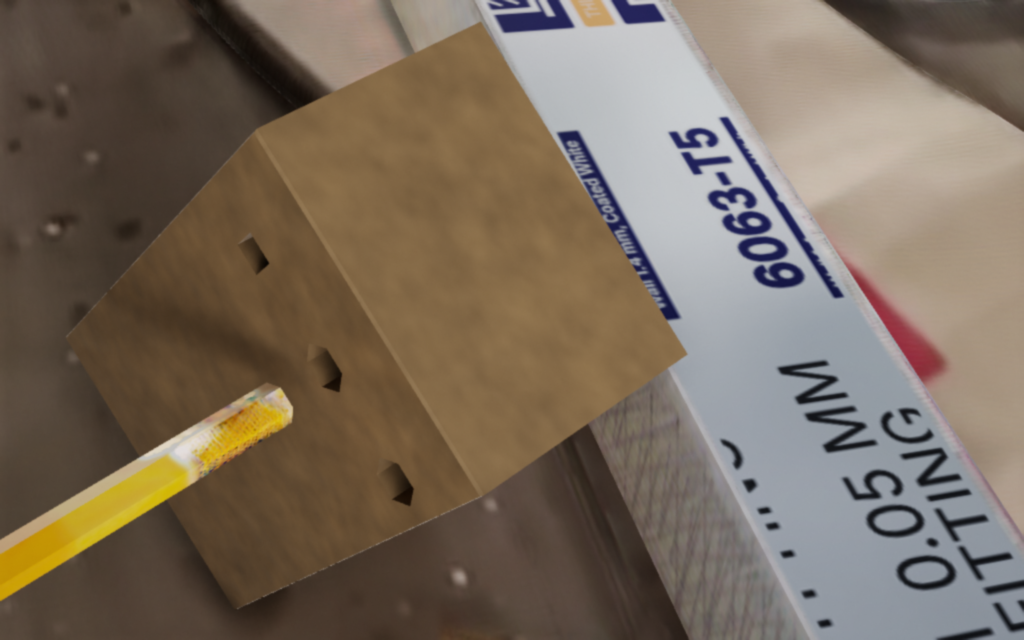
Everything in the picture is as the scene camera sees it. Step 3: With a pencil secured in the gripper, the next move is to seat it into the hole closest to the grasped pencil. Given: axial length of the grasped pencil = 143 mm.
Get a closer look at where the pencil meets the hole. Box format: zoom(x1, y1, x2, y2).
zoom(150, 250, 400, 500)
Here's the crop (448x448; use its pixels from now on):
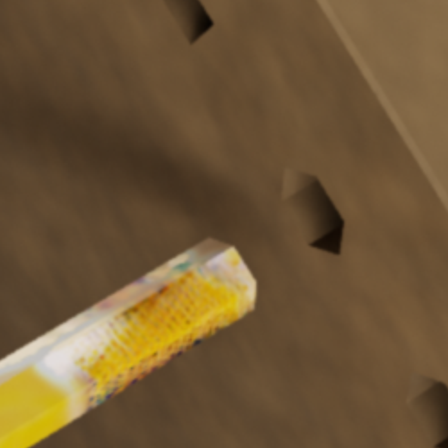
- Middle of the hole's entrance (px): (312, 211)
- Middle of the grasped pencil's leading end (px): (231, 273)
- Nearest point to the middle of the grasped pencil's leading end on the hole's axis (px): (242, 252)
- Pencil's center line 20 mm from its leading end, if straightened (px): (63, 373)
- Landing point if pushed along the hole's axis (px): (301, 232)

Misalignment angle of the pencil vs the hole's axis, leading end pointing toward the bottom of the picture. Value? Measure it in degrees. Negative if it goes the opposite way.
0

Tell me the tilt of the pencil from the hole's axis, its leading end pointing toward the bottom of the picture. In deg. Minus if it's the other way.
0

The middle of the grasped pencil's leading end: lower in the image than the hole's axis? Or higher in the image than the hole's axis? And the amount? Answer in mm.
Lower, 1.2 mm

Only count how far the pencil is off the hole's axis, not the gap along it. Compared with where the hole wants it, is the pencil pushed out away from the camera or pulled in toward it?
Pushed out

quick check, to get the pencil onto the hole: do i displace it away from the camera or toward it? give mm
toward the camera, 4.2 mm
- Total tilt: 1 deg
